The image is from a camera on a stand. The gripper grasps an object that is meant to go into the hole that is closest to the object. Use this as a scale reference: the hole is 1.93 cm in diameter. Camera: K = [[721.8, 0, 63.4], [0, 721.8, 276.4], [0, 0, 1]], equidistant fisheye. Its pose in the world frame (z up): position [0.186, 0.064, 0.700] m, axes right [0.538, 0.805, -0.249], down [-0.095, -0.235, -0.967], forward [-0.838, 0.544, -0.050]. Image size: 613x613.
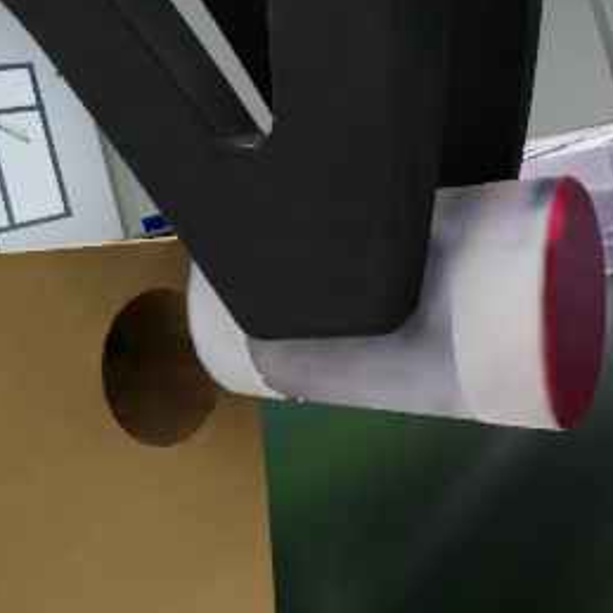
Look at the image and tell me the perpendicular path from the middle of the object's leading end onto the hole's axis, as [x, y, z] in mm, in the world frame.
[0.0, 1.4, -7.6]

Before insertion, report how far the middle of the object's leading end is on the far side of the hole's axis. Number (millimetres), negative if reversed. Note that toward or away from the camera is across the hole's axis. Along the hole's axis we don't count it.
-3.3

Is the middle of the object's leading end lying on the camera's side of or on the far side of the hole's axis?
Camera's side

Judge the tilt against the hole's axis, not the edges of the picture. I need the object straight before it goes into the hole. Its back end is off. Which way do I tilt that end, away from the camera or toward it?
Toward the camera.

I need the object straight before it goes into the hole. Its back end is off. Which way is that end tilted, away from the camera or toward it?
Away from the camera.

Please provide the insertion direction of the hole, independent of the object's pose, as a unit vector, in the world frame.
[-1.00, 0.00, 0.00]

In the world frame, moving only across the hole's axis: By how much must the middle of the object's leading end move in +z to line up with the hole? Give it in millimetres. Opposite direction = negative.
-7.6

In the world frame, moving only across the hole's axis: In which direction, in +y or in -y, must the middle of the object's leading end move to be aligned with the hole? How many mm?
1.4 mm +y

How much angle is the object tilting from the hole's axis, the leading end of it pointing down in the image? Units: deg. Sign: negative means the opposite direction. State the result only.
-5

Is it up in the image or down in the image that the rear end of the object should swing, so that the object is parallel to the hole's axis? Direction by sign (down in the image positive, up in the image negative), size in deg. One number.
-5

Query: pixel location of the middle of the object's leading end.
(249, 300)

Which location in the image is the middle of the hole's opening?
(166, 367)

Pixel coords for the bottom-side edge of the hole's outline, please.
(168, 447)

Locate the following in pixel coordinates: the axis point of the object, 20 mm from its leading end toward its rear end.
(427, 302)

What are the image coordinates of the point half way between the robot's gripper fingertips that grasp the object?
(388, 305)

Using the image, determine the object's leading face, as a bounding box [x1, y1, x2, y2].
[183, 207, 303, 393]

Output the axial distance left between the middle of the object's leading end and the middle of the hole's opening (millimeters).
17.2

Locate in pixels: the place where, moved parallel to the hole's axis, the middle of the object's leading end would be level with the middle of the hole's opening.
(142, 310)

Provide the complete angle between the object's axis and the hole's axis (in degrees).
5
